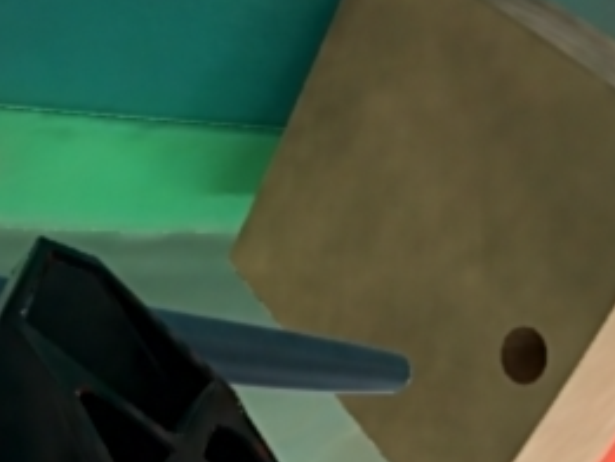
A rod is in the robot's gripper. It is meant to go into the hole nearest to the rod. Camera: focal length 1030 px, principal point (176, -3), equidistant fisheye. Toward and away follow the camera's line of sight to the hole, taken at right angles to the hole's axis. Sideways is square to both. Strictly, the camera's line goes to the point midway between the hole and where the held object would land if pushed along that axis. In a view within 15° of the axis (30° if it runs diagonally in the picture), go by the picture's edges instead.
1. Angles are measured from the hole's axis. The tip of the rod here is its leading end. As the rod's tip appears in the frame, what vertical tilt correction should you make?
Tip tilted up

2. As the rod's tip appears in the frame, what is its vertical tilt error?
Tip tilted down

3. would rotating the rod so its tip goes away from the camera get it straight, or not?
no
